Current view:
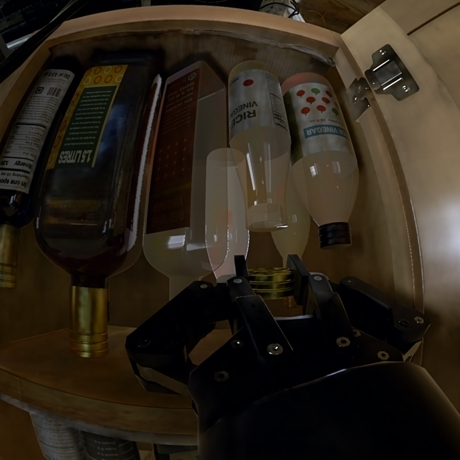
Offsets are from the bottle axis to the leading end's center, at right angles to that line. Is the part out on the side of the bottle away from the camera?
No
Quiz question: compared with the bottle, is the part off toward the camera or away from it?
Toward it
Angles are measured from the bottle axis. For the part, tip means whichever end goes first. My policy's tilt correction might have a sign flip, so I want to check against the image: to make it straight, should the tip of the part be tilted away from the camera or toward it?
The tip should be tilted away from the camera.
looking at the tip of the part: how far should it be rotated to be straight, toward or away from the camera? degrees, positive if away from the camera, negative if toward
+8°
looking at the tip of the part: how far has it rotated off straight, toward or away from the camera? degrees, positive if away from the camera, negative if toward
-8°
